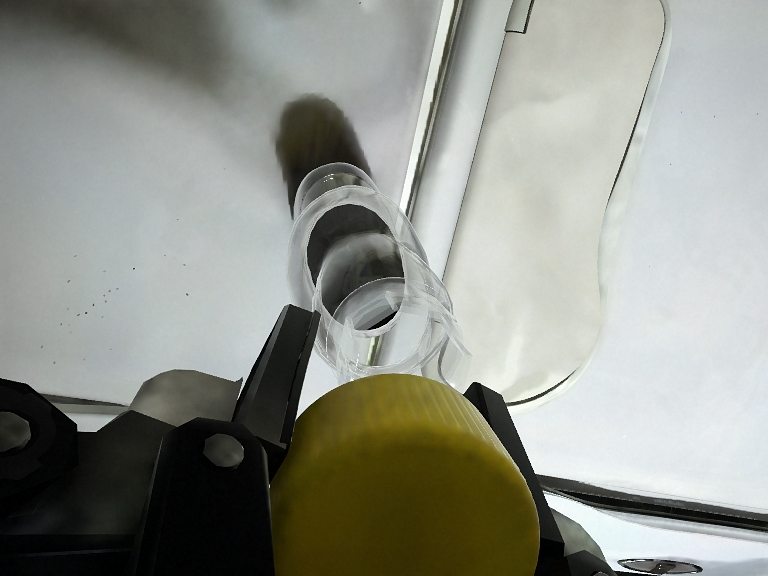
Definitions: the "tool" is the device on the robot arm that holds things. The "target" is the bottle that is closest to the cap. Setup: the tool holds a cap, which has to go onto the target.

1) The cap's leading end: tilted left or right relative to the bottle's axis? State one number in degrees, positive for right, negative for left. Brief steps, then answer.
Leading end at [388, 480]
10 mm back along its center line: [398, 525]
If it were straight, that would be at [398, 525]
The difference has a component of 0.5 px right
At about 7.65 px/mm, that's 0.5 / 7.65 = 0.1 mm
Its rear end leans asin(0.1 / 10) = 1° that way, so its leading end points left
Answer: -1
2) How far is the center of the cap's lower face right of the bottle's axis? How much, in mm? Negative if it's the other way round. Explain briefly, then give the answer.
Leading end at [388, 480], bottle at [406, 370]
Gap along the axis ≈ 30.5 mm
Pushed straight on, it lands at [368, 396]
Its miss has a component of 43.8 px left
Scale that way ≈ 4.7 px/mm
Offset = 43.8 / 4.7 = 9.3 mm
Answer: -9.3
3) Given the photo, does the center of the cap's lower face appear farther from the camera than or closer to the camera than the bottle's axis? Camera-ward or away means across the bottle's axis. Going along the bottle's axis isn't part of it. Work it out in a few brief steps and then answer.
Leading end at [388, 480], bottle at [406, 370]
Gap along the axis ≈ 30.5 mm
Pushed straight on, it lands at [368, 396]
Its miss has a component of 13.0 px farther from the camera
Scale that way ≈ 4.37 px/mm
Offset = 13.0 / 4.37 = 3.0 mm
Answer: farther
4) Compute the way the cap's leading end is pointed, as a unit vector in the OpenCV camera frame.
[-0.13, -0.20, 0.97]
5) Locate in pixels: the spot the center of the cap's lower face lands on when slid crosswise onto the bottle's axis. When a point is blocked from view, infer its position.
[440, 443]
